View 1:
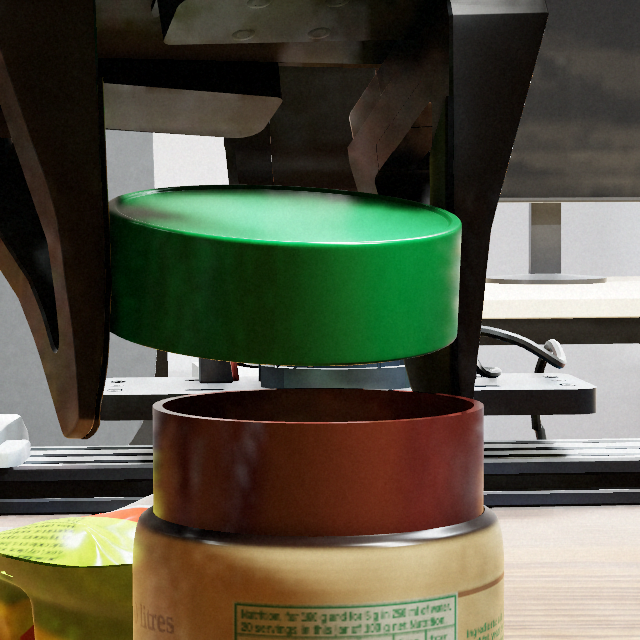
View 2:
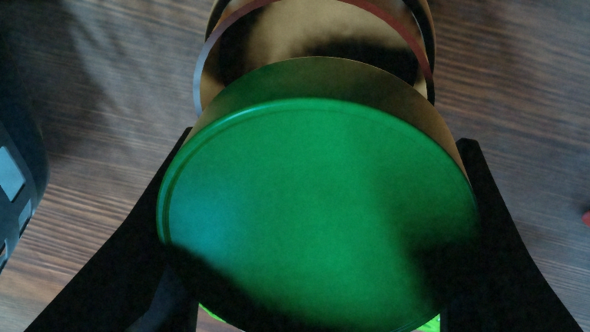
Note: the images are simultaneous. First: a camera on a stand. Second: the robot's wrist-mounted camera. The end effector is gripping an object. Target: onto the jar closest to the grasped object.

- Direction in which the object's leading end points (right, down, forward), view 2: [0.11, -0.52, 0.85]
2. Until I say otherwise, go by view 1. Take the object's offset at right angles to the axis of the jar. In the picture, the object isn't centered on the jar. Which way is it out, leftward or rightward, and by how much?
Leftward, 7 mm
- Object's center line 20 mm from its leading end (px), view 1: [283, 216]
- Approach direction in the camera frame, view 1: [0.00, 1.00, 0.06]
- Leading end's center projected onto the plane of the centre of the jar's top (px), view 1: [279, 396]
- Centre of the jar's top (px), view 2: [310, 111]
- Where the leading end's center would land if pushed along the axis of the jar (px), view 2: [321, 154]
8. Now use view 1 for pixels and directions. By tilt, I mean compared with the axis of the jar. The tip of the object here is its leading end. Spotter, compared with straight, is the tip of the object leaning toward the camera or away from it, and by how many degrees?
Away from the camera, 9°
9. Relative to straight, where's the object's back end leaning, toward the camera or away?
It's leaning toward the camera.
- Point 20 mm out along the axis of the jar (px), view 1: [318, 291]
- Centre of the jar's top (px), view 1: [318, 403]
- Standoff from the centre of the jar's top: 14 mm
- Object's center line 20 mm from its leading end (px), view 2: [312, 245]
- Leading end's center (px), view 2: [318, 189]
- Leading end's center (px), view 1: [278, 323]
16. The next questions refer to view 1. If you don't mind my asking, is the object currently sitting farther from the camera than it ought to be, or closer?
farther
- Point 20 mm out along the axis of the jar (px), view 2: [302, 163]
